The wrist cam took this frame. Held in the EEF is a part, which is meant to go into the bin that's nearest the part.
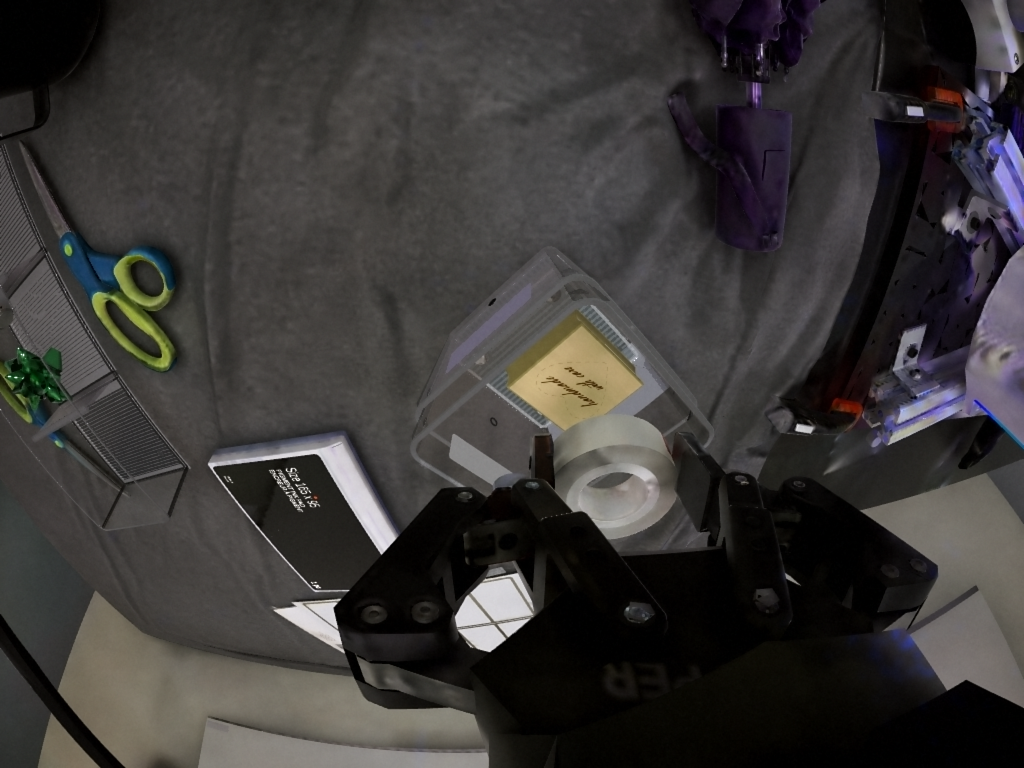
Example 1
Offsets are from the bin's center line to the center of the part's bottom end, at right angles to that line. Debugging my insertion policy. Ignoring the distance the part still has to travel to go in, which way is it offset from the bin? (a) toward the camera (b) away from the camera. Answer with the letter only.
b
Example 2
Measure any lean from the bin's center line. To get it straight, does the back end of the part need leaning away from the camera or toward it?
Away from the camera
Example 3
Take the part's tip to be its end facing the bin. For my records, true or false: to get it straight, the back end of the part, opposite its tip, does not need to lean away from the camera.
False
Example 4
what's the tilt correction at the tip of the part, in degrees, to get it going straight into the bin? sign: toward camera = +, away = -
+5.0°
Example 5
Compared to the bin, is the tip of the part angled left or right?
Right.
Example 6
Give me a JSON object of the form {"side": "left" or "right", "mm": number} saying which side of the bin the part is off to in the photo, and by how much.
{"side": "right", "mm": 12.0}
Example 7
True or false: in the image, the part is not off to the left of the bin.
True
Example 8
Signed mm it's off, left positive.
-12.0 mm
